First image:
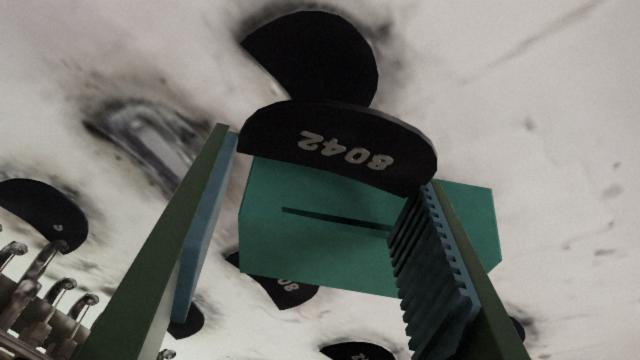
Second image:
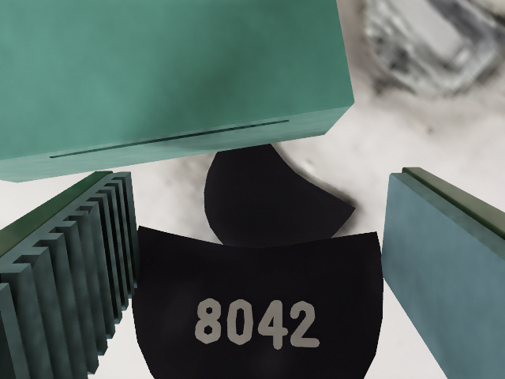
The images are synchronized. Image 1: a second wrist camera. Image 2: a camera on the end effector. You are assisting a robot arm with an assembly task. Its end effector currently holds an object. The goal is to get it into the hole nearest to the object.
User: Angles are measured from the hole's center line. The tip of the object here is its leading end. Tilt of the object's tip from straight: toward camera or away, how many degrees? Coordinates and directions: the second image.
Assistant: Away, 14°
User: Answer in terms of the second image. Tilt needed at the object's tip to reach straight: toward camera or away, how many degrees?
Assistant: Toward, 14°
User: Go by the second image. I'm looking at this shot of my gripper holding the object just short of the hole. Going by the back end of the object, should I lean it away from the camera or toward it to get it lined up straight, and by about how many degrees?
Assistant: Away from the camera, 14°
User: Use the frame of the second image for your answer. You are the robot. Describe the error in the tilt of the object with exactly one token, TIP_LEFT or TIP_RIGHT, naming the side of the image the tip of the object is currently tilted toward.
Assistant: TIP_RIGHT
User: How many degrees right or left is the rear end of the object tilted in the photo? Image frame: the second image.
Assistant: 12° left.
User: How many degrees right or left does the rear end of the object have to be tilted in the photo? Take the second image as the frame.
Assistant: 12° right.
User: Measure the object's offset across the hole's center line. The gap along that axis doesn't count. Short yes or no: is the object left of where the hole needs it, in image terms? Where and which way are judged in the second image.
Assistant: No
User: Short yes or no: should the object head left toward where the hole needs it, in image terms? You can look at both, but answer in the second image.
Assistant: Yes
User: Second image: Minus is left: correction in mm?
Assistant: -16.2 mm
